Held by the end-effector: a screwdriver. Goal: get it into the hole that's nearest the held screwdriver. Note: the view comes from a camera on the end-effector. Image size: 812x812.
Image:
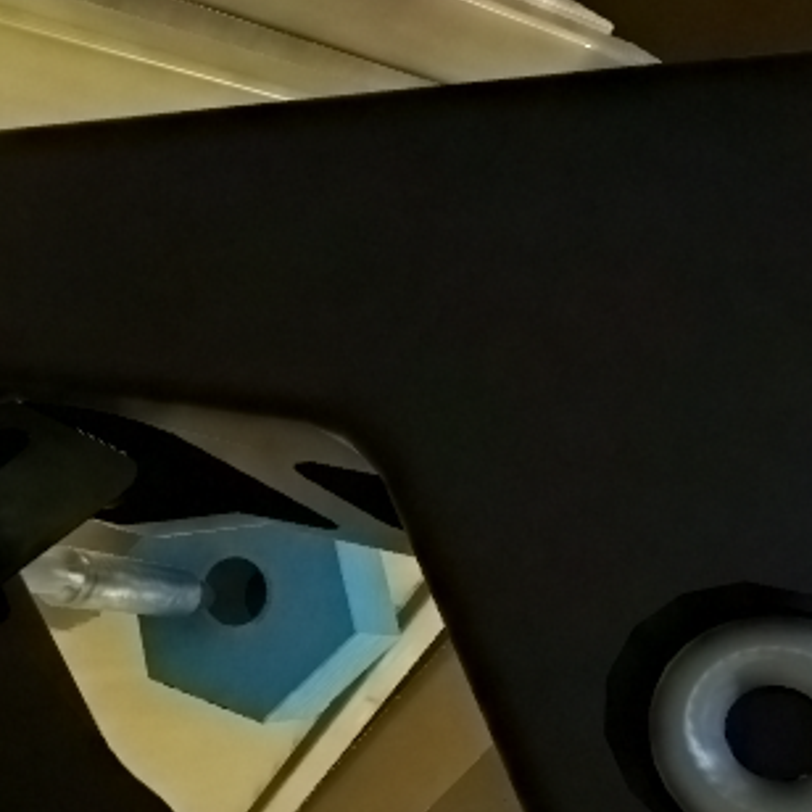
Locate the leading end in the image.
(211, 597)

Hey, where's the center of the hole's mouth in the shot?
(234, 591)

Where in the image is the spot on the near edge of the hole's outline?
(266, 595)

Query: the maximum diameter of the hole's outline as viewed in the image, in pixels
70 px

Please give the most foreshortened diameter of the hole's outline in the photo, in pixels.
64 px

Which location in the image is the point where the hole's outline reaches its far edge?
(203, 587)

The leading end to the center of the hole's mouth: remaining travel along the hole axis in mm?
1.4 mm

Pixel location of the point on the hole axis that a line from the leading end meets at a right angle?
(231, 590)

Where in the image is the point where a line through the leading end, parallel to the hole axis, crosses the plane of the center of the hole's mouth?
(214, 597)

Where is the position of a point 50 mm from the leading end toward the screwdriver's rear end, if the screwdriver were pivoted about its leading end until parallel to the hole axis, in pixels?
(86, 581)

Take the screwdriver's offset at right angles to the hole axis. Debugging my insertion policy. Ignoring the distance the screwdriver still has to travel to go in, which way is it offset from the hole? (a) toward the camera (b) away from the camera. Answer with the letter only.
b

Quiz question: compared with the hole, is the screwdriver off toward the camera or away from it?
Away from it

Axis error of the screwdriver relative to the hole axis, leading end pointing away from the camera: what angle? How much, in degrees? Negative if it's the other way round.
1
